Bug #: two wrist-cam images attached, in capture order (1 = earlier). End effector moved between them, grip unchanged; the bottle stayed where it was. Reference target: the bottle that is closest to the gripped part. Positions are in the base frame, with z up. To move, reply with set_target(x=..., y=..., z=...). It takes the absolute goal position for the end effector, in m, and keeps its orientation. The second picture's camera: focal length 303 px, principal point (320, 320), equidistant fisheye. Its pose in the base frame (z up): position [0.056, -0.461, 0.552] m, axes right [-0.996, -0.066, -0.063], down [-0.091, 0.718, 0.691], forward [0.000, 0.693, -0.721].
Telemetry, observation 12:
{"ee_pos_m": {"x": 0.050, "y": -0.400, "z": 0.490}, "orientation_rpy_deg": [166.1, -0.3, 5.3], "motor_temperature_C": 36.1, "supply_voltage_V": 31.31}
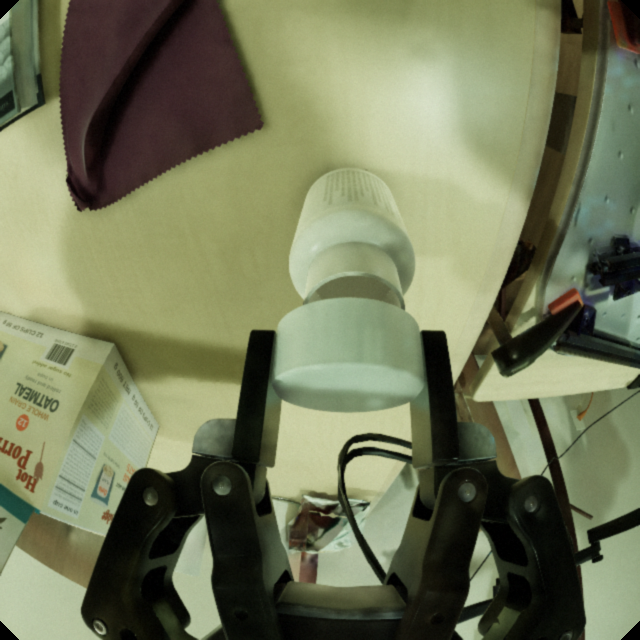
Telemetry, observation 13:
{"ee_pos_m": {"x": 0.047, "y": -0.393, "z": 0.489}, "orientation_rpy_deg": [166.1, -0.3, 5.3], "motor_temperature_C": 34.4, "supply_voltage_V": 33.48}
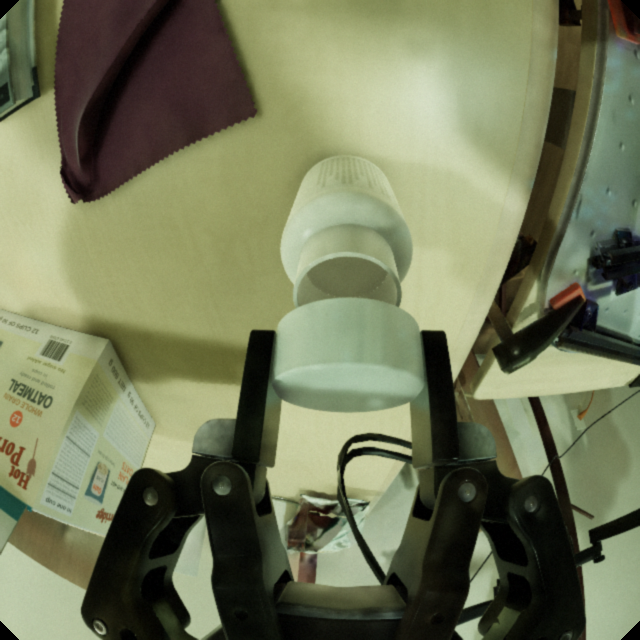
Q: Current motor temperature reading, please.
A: 34.4 C

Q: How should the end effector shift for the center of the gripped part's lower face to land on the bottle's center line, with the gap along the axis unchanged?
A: set_target(x=0.048, y=-0.402, z=0.489)

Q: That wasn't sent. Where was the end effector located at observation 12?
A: {"x": 0.050, "y": -0.400, "z": 0.490}
